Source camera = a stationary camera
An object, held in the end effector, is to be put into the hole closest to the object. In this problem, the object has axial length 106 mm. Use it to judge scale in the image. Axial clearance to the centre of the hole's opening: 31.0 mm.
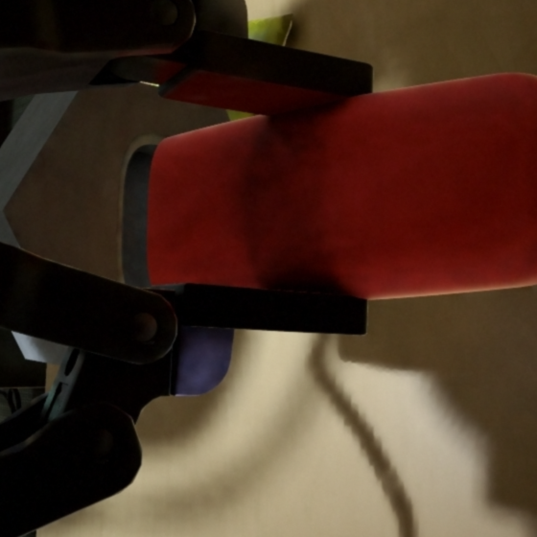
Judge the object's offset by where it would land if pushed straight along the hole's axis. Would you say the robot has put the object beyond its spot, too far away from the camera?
No

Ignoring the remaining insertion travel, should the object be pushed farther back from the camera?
Yes.

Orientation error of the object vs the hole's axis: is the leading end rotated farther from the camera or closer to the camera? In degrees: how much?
Farther, 1°

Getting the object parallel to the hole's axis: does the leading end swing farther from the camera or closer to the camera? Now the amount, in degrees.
Closer, 1°

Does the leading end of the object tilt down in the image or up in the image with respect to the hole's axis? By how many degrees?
Down, 1°

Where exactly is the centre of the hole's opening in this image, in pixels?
(158, 224)

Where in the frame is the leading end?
(179, 220)

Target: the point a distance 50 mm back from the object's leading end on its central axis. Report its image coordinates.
(322, 202)

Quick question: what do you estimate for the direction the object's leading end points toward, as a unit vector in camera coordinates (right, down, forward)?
[-0.64, 0.05, 0.77]

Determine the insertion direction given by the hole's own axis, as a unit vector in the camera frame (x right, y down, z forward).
[-0.65, 0.03, 0.76]

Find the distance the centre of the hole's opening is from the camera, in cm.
22.6 cm

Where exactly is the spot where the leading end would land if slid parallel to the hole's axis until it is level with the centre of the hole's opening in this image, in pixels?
(114, 226)
